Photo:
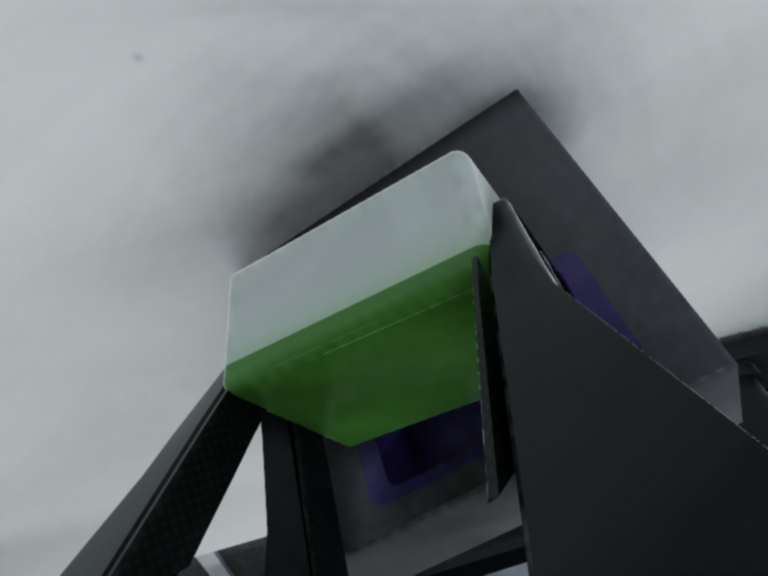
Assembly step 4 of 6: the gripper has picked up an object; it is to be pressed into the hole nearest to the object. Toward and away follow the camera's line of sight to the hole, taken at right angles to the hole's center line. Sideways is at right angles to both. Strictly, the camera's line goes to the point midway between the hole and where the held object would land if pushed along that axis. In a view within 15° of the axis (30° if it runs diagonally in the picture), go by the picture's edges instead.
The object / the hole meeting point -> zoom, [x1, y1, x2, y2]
[250, 116, 710, 576]
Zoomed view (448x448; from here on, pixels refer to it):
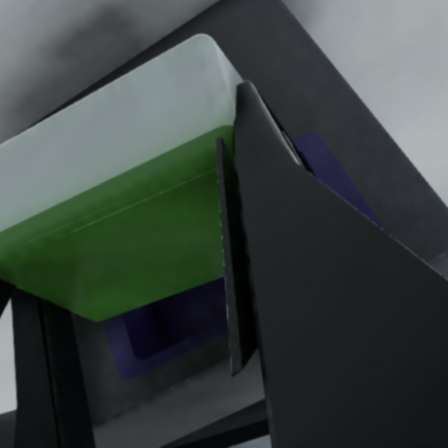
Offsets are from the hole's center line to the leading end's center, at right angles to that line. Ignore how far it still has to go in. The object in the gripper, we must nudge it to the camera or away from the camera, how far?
To the camera, 4.2 mm.
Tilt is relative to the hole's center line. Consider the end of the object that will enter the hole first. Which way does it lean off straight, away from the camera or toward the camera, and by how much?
Toward the camera, 4°
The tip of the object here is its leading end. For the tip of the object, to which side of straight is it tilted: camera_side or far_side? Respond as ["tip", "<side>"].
["tip", "camera_side"]
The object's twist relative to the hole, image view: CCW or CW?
CW
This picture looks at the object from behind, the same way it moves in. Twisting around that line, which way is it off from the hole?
Clockwise.
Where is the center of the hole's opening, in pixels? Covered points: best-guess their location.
(219, 253)
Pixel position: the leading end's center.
(189, 232)
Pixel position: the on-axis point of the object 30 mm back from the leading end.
(108, 170)
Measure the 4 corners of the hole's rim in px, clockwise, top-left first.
(105, 257), (299, 146), (364, 247), (136, 363)
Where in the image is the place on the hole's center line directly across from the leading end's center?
(205, 239)
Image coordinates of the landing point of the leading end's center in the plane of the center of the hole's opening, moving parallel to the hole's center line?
(203, 246)
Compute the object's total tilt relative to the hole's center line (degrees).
4°
